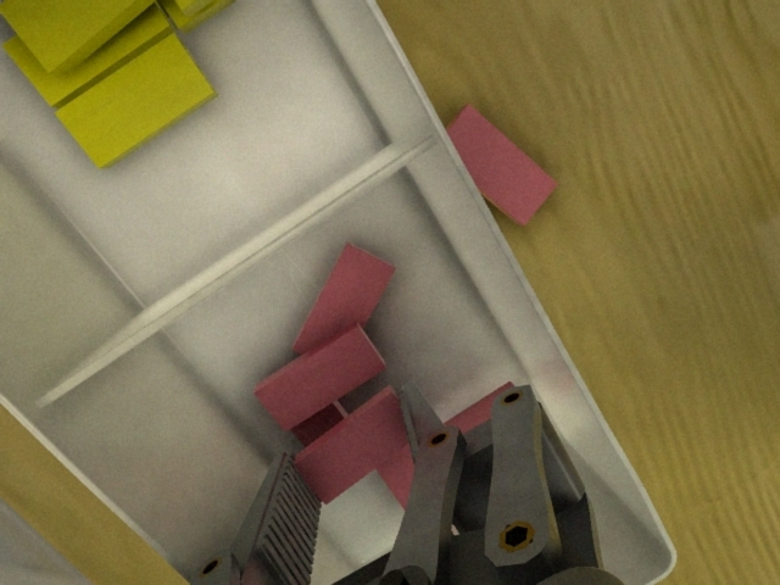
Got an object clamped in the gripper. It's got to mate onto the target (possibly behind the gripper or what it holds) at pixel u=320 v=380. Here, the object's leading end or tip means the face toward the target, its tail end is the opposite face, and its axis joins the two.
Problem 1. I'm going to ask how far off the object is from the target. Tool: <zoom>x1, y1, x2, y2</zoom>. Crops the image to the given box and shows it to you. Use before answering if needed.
<zoom>150, 230, 490, 570</zoom>
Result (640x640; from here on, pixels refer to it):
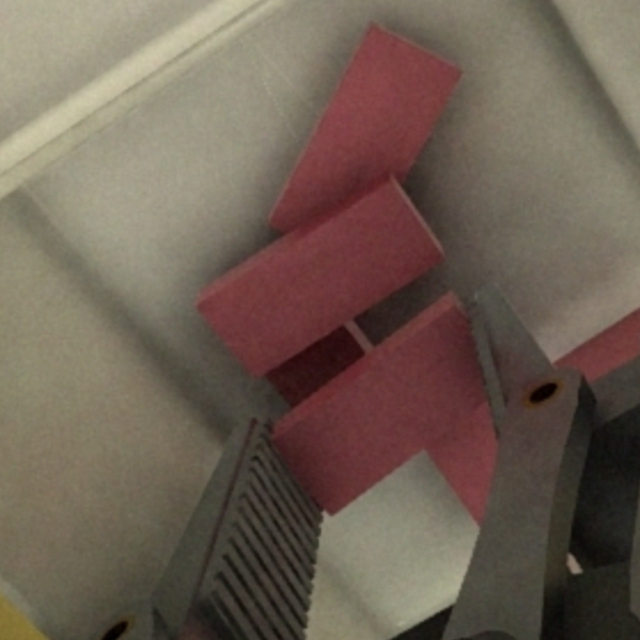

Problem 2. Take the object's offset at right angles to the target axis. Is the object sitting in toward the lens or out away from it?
out

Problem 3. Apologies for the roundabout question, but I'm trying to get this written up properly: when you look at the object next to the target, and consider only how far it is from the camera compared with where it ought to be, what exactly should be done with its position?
Move it closer to the camera

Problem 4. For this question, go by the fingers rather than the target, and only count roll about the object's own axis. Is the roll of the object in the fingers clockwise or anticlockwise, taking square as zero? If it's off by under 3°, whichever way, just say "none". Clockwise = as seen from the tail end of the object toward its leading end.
Anticlockwise

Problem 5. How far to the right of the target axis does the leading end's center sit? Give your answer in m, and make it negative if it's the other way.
0.0123

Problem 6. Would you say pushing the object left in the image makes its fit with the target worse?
No

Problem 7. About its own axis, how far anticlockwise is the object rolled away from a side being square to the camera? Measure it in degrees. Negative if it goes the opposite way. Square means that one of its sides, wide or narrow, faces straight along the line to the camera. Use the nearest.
34.8

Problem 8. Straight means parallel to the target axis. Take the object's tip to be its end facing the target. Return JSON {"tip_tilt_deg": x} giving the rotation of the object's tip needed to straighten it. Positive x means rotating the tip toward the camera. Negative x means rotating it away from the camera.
{"tip_tilt_deg": 4.3}

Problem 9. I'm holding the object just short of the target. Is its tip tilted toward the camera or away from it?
Away from the camera.

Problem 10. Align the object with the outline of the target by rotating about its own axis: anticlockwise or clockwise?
Clockwise

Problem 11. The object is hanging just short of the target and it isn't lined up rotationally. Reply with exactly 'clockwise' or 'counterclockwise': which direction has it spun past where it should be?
counterclockwise
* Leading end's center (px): (390, 394)
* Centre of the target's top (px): (321, 282)
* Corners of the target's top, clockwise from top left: (192, 306), (391, 179), (447, 260), (254, 382)
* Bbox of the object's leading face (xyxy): [269, 289, 510, 495]
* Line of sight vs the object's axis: 28.1°
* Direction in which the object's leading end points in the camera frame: [-0.09, -0.19, 0.98]
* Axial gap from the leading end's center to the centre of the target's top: 0.0038 m
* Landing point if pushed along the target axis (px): (389, 384)
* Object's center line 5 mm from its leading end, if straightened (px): (392, 408)
